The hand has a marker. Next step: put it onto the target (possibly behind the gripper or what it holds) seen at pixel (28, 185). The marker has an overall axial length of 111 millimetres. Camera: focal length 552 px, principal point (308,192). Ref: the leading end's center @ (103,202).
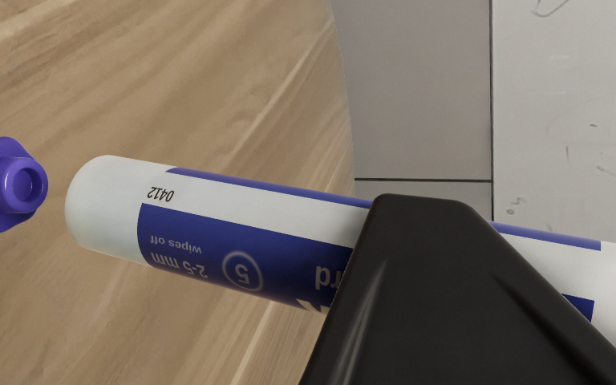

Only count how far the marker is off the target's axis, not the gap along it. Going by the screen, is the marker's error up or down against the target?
The error is down on the screen.
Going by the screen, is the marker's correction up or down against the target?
The correction is up on the screen.
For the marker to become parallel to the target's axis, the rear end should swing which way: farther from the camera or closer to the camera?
Farther
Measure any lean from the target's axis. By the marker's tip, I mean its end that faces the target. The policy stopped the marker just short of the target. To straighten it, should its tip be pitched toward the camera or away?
Its tip should be pitched toward the camera.
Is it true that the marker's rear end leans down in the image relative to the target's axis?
Yes
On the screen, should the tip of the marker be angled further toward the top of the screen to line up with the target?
No
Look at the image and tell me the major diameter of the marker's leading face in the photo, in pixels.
97
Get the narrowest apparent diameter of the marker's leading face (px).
71
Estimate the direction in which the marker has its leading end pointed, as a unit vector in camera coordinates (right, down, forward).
[-0.89, -0.16, 0.42]
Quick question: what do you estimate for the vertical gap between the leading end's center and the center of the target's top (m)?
0.0188
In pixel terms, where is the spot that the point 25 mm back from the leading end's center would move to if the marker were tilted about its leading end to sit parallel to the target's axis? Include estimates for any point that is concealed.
(223,207)
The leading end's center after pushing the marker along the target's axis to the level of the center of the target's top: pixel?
(26,199)
